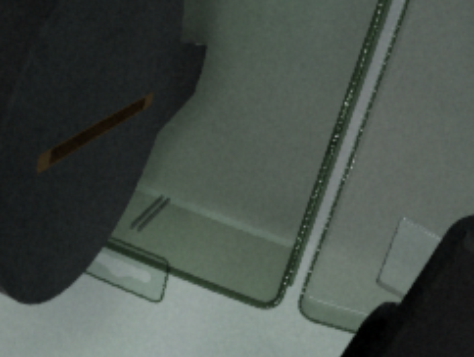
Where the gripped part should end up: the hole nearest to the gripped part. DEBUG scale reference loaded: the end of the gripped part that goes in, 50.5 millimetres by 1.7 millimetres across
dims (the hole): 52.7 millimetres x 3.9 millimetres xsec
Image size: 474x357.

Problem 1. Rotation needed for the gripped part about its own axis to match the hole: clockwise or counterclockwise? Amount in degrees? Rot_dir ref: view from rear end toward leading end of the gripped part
counterclockwise, 1°
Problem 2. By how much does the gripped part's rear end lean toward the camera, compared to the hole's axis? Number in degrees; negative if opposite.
3
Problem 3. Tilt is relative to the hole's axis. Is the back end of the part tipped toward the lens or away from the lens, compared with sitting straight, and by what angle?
Toward the lens, 3°
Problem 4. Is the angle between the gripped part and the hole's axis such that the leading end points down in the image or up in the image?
up
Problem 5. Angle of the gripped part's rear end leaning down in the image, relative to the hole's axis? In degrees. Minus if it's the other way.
10
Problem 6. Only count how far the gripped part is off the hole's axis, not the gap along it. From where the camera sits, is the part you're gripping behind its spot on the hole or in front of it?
Behind
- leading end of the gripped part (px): x=390, y=245
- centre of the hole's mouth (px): x=103, y=126
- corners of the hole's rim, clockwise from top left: x=51, y=149, x=146, y=96, x=143, y=108, x=49, y=165
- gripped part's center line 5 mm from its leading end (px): x=404, y=253
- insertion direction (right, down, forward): [-0.94, -0.34, 0.01]
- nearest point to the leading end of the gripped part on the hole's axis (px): x=408, y=237
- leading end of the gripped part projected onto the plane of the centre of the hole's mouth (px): x=135, y=151
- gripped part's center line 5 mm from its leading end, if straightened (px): x=406, y=250
